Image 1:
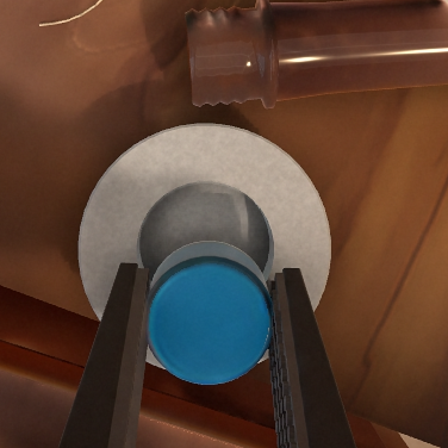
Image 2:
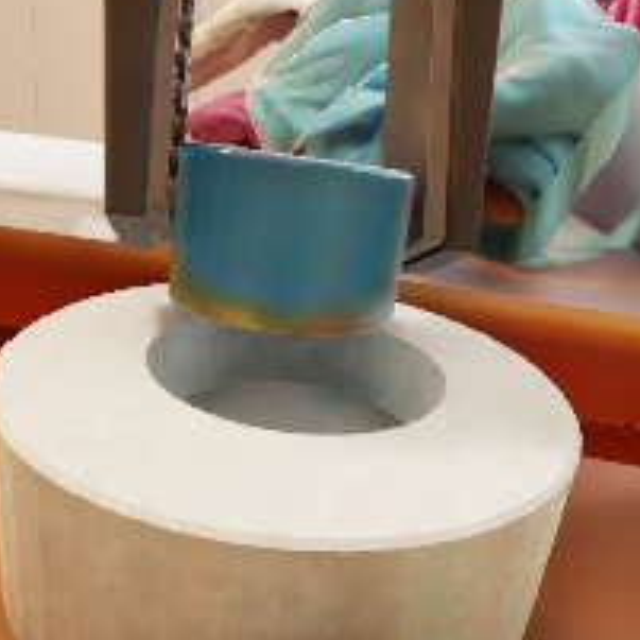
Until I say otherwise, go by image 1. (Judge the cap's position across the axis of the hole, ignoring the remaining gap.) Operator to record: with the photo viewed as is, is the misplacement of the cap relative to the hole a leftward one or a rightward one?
Rightward
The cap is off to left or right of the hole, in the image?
Right
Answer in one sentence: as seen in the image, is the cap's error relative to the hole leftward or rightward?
Its error is rightward.
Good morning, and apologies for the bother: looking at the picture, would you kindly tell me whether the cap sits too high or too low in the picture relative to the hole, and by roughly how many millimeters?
Too low, by 12.8 mm
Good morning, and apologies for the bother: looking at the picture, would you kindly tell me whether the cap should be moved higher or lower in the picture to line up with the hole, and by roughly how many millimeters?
Higher, by 12.8 mm
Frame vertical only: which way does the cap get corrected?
Toward the top
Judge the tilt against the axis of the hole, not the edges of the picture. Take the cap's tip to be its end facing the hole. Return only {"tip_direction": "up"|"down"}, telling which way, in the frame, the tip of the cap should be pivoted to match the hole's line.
{"tip_direction": "down"}
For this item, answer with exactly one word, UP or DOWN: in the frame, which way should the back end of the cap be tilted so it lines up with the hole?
UP
